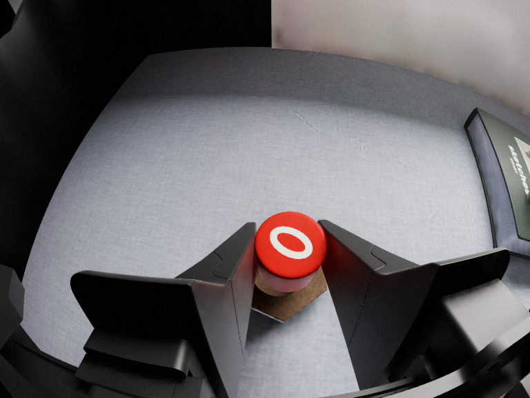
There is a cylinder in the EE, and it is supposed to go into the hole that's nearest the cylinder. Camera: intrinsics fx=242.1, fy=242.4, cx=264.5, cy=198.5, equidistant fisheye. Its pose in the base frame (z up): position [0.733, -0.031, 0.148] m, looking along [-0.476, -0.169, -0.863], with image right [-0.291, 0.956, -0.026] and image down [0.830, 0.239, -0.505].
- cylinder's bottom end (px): (286, 264)
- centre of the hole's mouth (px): (278, 269)
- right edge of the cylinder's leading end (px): (315, 263)
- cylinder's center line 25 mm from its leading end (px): (290, 246)
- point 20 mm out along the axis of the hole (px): (280, 258)
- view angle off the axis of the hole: 14 degrees
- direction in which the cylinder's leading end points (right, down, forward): [0.03, 0.53, 0.85]

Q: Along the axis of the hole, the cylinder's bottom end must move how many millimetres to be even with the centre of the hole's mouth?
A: Can't tell exactly when looking along the axis: probably 3 to 17 mm. A look from the side would settle it.
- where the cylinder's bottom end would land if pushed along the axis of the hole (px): (285, 269)

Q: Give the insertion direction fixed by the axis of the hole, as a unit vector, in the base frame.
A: [0.00, 0.00, -1.00]

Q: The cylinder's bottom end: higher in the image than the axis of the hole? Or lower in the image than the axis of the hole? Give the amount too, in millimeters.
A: lower, 1 mm

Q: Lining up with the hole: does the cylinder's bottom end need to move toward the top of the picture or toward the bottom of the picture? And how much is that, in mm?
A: up, 1 mm

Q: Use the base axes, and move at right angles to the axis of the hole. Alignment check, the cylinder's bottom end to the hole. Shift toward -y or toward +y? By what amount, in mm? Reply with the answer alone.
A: -y, 4 mm

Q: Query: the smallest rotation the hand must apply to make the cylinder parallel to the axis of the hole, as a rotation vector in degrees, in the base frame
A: [-1, 2, 0]

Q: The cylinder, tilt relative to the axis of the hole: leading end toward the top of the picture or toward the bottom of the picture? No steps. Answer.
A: down

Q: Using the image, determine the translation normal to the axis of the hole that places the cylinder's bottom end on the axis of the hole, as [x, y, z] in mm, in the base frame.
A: [0.5, -3.7, 0.0]
